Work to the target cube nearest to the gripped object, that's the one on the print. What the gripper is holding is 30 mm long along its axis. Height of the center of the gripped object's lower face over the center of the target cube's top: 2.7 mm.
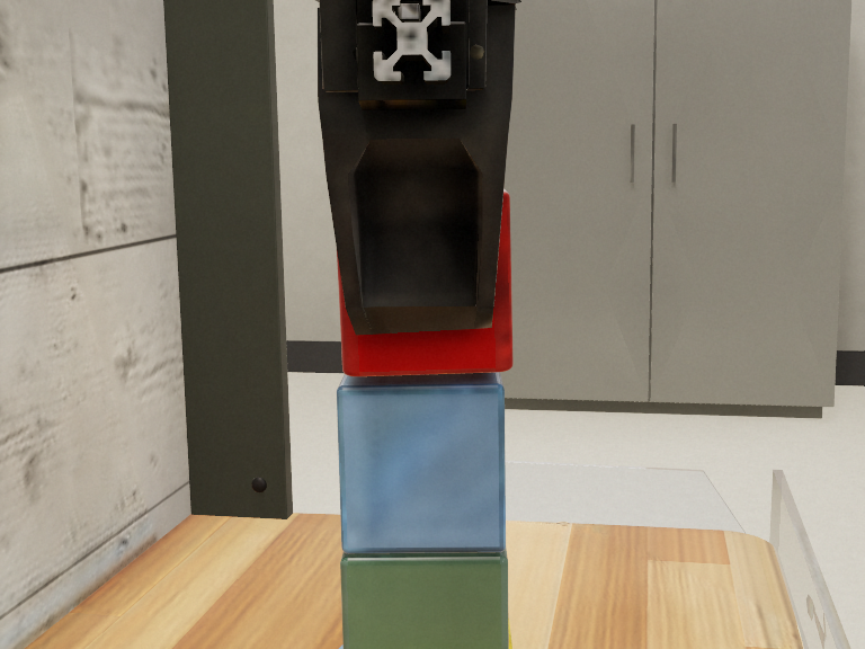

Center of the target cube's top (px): (422, 368)
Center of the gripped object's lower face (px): (428, 356)
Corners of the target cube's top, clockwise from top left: (350, 354), (498, 352), (505, 385), (334, 387)
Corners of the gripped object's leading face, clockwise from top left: (354, 342), (504, 338), (514, 373), (341, 378)
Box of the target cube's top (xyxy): [334, 352, 505, 387]
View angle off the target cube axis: 78°
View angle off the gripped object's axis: 78°
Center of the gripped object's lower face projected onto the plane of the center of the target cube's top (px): (428, 371)
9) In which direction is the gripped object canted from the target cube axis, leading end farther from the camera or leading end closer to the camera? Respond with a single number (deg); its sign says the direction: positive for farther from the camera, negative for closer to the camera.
+1
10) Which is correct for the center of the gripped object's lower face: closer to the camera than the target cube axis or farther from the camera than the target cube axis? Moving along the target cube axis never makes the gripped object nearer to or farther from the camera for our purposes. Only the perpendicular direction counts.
Closer
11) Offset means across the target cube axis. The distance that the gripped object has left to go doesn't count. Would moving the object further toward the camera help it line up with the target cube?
No
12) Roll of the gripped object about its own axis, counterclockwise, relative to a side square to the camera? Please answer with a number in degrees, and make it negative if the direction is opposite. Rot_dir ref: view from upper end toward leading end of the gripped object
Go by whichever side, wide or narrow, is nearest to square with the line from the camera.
-1
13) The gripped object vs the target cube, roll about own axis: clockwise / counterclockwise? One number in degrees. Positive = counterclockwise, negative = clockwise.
+1
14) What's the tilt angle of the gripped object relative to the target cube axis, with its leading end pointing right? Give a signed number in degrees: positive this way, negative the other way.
+1
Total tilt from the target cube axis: 2°
